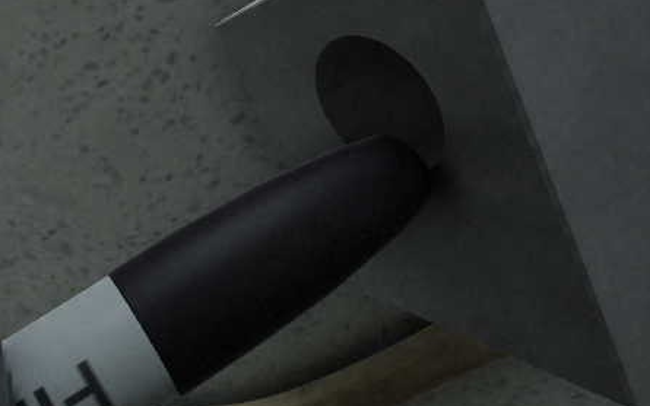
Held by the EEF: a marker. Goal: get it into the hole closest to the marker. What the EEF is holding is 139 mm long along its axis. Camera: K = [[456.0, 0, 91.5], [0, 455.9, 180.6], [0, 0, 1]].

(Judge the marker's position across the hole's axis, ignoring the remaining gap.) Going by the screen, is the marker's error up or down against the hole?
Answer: The error is down on the screen.
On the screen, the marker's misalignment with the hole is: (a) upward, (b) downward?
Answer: (b) downward
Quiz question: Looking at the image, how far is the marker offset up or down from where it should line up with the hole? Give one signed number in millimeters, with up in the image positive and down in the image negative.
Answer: -11 mm
